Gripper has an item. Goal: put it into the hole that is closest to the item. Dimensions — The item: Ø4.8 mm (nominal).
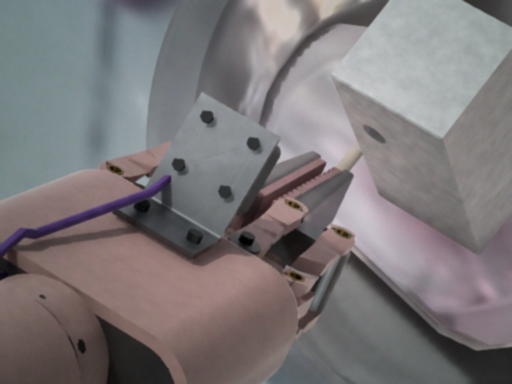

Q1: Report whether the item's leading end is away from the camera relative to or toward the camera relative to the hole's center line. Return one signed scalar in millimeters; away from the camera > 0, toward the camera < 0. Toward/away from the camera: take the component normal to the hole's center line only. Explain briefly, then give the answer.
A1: Leading end at (357, 150), hole at (374, 134)
Gap along the axis ≈ 6.0 mm
Pushed straight in, it lands at (367, 137)
Its miss has a component of 6.9 px away from the camera
Scale that way ≈ 0.78 px/mm
Offset = 6.9 / 0.78 = 8.8 mm
Answer: 8.8
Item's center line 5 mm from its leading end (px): (349, 161)
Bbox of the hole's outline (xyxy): [362, 124, 385, 143]
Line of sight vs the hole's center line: 74°
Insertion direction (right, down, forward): [0.60, -0.77, 0.22]
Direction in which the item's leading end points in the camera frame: [0.61, -0.76, 0.22]
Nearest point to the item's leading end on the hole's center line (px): (364, 147)
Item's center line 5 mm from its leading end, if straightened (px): (349, 161)
